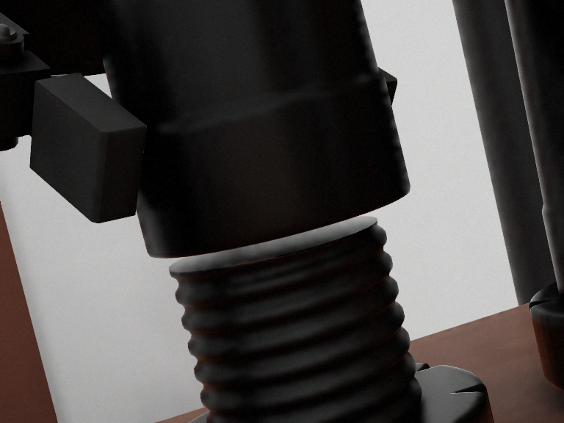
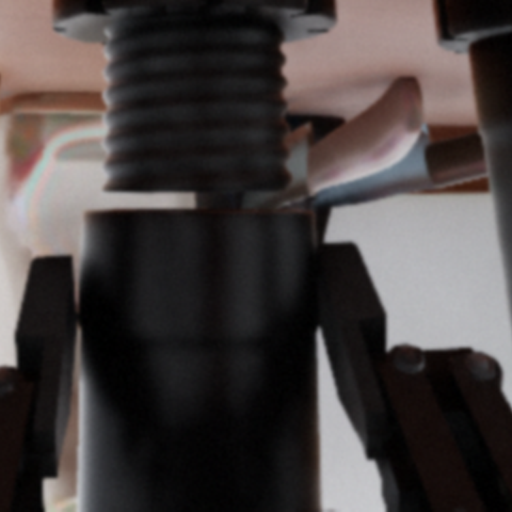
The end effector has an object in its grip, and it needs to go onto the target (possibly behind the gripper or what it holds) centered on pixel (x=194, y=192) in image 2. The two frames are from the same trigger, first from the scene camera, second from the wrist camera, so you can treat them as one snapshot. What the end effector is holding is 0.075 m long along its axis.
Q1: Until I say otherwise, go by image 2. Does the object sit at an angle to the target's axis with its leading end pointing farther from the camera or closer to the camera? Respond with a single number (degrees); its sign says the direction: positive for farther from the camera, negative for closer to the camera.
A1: 0
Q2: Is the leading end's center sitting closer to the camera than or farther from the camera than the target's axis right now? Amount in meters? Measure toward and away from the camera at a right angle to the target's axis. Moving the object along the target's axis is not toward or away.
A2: 0.002 m farther
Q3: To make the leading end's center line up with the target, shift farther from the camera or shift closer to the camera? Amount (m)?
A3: 0.002 m closer
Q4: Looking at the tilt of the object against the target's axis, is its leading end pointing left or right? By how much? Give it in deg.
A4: 1° right
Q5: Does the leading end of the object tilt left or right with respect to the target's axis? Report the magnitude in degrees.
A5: 1° right
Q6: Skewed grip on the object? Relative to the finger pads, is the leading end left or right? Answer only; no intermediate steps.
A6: right
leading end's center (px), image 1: (279, 222)
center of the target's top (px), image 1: (273, 242)
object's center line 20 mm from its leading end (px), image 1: (249, 100)
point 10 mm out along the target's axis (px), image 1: (259, 182)
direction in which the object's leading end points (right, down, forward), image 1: [0.24, 0.97, 0.10]
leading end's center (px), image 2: (198, 210)
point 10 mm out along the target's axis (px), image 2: (195, 251)
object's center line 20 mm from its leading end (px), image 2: (198, 331)
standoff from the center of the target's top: 0.003 m
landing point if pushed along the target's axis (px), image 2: (197, 192)
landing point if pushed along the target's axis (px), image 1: (284, 240)
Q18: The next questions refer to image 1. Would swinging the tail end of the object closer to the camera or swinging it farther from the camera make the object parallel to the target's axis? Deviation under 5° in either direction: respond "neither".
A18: neither
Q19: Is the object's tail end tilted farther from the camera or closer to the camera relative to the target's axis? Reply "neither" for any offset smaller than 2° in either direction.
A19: neither
